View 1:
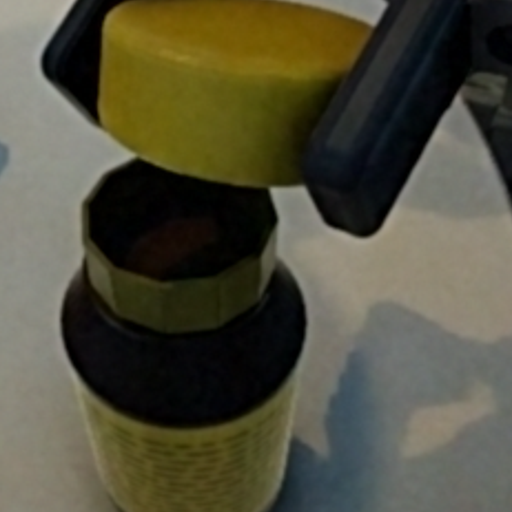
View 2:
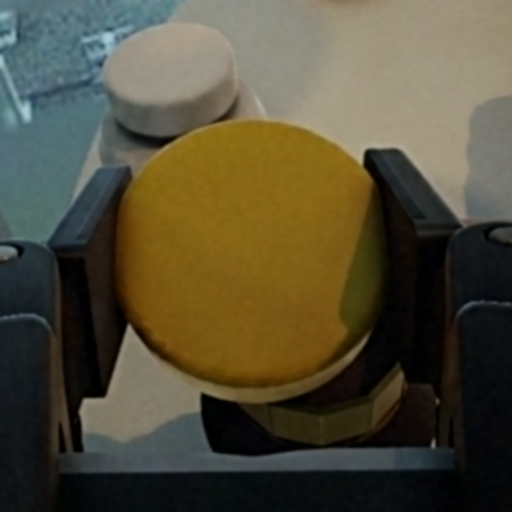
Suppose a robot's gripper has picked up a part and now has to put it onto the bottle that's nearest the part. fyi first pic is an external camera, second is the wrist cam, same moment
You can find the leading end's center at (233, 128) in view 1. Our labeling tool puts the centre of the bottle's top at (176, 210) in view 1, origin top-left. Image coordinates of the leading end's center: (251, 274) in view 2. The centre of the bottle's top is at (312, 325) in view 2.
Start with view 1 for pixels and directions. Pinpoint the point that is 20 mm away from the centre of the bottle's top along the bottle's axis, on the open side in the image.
(171, 124)

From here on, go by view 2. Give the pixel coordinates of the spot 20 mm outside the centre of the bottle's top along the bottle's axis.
(310, 262)

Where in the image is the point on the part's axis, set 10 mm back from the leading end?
(250, 253)

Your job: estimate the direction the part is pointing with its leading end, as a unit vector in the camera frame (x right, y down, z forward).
[0.09, 0.41, 0.91]

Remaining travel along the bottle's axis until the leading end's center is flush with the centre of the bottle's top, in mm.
21.6 mm

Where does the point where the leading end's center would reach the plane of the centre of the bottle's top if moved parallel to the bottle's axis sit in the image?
(261, 342)

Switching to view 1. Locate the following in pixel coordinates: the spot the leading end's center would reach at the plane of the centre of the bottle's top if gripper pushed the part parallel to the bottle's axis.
(231, 223)

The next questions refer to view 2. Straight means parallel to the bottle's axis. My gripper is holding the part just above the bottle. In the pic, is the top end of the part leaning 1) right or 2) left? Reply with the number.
1

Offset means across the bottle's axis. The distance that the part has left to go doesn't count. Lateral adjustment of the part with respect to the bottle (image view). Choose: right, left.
Right

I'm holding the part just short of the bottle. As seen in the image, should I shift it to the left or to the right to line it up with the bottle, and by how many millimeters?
To the right, 9.9 mm

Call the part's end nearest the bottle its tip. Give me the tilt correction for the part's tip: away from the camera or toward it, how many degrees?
Toward the camera, 17°

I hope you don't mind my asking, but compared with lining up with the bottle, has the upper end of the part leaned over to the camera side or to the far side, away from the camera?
Camera side

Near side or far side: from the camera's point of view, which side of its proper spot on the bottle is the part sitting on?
Near side

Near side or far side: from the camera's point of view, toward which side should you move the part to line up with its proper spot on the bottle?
Far side
